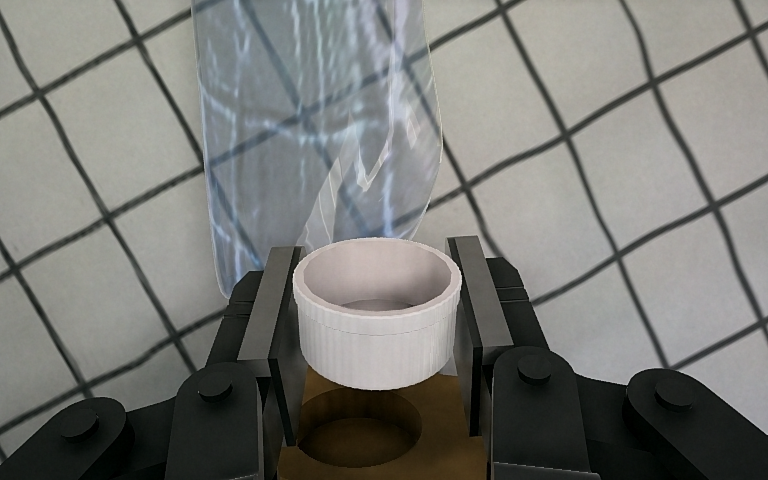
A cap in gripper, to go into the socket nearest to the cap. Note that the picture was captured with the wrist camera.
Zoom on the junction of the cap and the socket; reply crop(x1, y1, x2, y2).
crop(300, 160, 620, 480)
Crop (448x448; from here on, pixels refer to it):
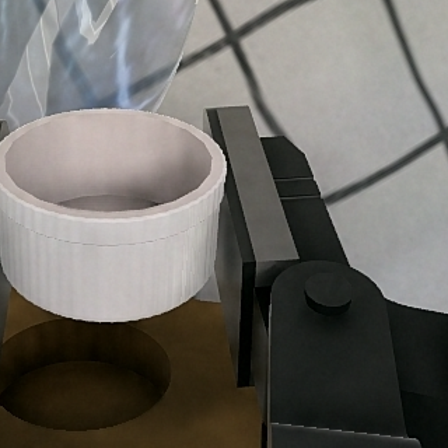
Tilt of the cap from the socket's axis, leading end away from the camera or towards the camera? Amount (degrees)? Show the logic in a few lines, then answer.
If it were straight, the cap would be seen about 62° from end-on
It's seen about 55° from end-on
Its tail end leans 62 - 55 = 7° towards the camera, so its leading end points away from the camera
Final answer: away, 7°
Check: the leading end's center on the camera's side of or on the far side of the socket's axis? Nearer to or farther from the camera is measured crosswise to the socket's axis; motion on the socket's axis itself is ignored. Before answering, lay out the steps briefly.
Leading end at (108, 256), socket at (79, 367)
Gap along the axis ≈ 29.4 mm
Pushed straight in, it lands at (107, 424)
Its miss has a component of 57.2 px towards the camera
Scale that way ≈ 3.9 px/mm
Offset = 57.2 / 3.9 = 14.7 mm
Final answer: camera's side
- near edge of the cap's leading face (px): (110, 327)
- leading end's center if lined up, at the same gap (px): (78, 213)
